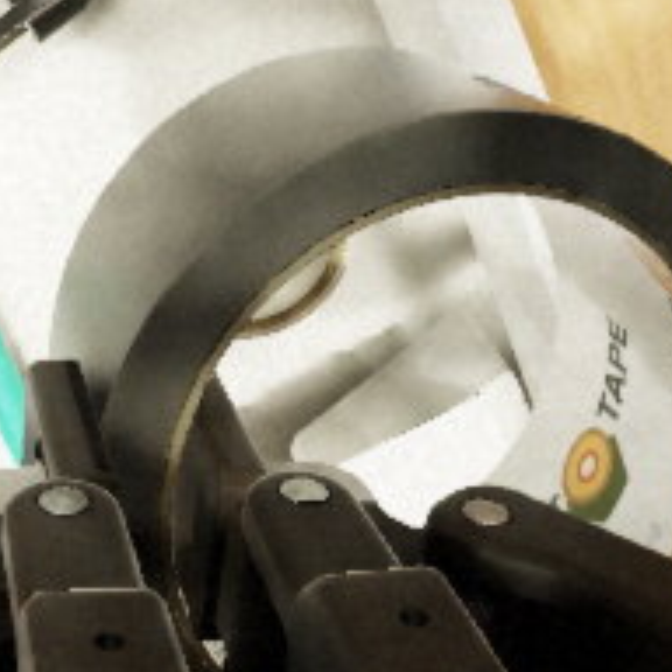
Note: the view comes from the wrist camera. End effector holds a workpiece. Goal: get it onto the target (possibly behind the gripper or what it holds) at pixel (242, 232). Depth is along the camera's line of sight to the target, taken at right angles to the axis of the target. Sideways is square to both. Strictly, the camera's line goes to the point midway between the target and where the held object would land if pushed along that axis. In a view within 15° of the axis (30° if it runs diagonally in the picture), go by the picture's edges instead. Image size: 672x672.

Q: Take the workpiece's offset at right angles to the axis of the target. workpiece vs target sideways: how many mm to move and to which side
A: 8.4 mm, left
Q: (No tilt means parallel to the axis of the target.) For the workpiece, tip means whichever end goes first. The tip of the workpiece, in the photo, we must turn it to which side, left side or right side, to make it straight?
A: right
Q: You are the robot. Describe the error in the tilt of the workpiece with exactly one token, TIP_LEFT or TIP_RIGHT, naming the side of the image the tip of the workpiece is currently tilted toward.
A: TIP_LEFT
